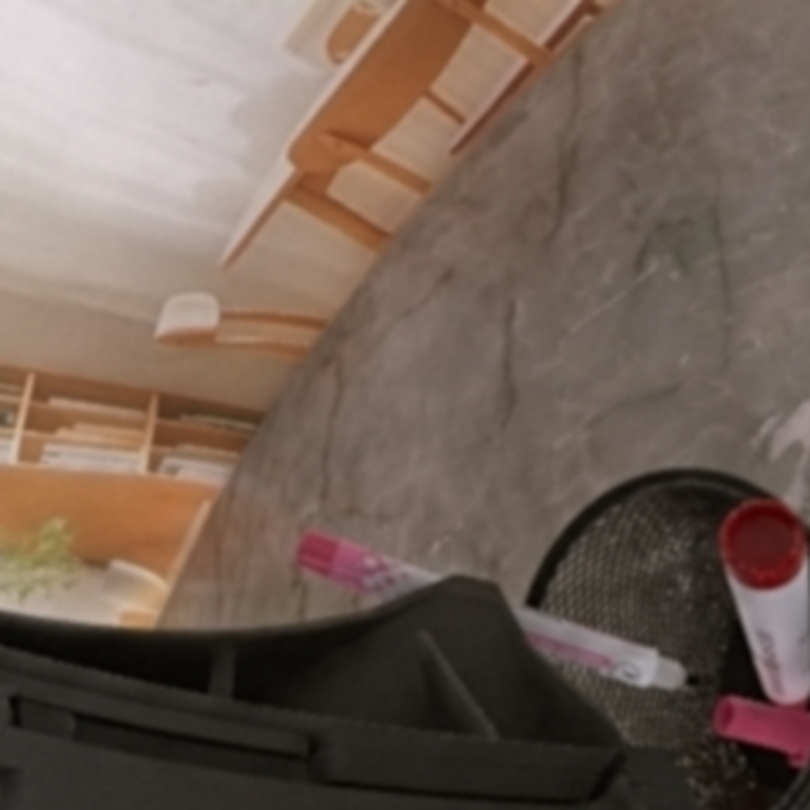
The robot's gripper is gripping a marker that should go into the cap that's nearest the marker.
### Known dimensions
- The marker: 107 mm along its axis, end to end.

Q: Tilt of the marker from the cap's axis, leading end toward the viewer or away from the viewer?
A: Toward

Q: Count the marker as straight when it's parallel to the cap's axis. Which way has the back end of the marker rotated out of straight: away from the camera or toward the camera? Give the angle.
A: Away from the camera, 2°

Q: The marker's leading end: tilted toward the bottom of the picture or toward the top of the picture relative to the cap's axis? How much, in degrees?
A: Down, 1°

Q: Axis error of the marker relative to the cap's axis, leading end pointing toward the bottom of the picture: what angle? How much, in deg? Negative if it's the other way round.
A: 1
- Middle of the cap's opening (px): (723, 714)
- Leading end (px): (699, 683)
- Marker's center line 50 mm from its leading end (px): (522, 627)
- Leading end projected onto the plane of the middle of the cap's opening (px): (729, 691)
